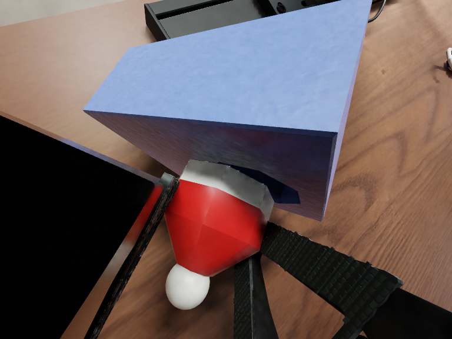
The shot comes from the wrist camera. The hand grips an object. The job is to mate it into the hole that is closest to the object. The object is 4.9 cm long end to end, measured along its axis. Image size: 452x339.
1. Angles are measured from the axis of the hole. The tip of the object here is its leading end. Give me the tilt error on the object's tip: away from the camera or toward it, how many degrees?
Away from the camera, 5°

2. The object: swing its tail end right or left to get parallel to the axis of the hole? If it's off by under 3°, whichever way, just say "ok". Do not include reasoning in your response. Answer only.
ok

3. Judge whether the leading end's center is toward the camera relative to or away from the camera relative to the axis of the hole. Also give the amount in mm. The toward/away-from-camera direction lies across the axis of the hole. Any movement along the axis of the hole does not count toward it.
2.5 mm toward

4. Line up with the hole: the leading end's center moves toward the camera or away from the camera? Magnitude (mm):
2.5 mm away

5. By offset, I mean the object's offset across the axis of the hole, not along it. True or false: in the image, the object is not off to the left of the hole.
False

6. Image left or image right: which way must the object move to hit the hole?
Image right
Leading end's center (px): (227,184)
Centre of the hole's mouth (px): (253,185)
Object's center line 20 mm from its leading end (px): (210,227)
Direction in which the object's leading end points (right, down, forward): [0.36, -0.86, 0.36]
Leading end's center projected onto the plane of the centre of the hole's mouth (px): (231,175)
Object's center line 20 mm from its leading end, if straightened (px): (209,227)
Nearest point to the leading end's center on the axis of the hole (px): (249,194)
